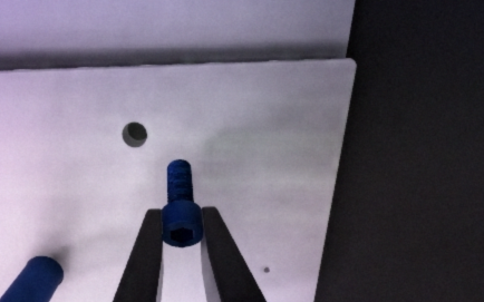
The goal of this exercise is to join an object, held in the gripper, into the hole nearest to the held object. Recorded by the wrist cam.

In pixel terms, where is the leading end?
[178, 167]
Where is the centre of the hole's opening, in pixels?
[134, 134]
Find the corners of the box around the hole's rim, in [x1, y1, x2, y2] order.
[122, 122, 146, 147]
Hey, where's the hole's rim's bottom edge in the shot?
[135, 147]
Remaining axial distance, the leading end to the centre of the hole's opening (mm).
Can't tell exactly when looking along the axis: probably 8 to 21 mm. A side view would settle it.
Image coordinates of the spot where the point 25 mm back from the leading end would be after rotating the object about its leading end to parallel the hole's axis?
[179, 191]
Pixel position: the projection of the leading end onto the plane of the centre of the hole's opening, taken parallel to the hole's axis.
[178, 158]
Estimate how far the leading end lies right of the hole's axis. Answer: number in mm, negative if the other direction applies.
16
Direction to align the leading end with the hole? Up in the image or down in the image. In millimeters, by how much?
up, 9 mm
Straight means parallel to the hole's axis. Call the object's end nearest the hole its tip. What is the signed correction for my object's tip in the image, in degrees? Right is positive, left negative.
2°
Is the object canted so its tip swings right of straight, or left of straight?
Left
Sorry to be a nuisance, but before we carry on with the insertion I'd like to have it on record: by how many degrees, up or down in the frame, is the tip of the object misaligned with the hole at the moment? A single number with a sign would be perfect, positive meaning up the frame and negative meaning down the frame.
+27°
